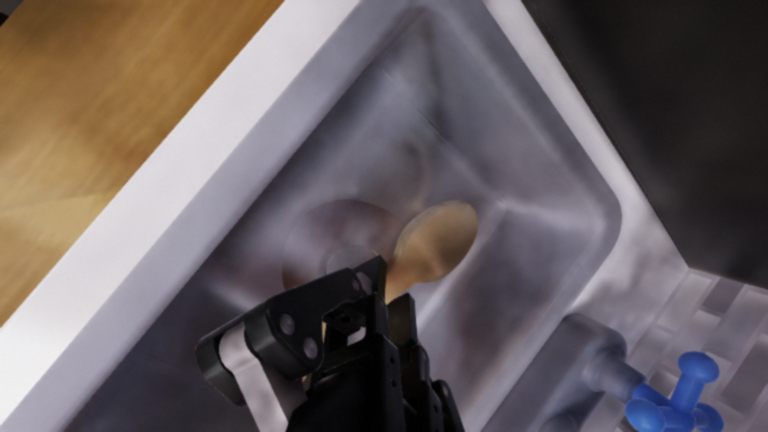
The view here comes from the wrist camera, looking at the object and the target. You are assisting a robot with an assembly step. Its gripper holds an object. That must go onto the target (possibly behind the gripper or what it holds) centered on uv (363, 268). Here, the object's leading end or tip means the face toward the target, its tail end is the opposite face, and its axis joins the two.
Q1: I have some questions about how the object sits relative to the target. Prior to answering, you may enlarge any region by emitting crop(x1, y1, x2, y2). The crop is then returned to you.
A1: crop(200, 102, 530, 432)
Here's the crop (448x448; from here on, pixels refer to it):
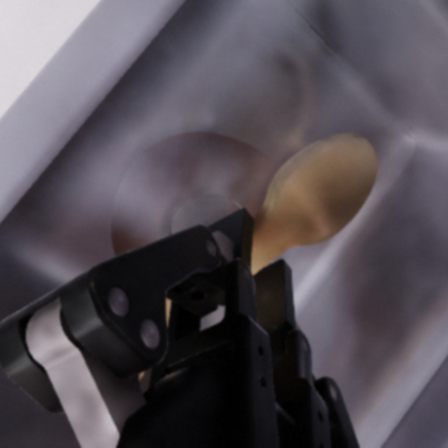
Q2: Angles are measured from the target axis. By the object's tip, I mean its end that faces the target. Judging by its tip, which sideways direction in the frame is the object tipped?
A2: Right
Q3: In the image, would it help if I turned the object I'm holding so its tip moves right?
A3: No
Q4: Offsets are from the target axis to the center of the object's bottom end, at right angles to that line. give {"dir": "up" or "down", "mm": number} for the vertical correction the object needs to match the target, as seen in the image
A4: {"dir": "up", "mm": 4.4}
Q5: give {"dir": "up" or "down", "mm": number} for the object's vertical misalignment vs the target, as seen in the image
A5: {"dir": "down", "mm": 4.4}
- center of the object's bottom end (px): [232, 251]
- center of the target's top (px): [221, 225]
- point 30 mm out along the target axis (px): [240, 250]
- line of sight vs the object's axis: 29°
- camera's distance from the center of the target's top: 21.1 cm
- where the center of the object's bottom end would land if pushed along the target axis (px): [220, 234]
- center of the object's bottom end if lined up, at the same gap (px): [234, 241]
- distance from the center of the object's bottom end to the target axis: 4.4 mm
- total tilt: 2°
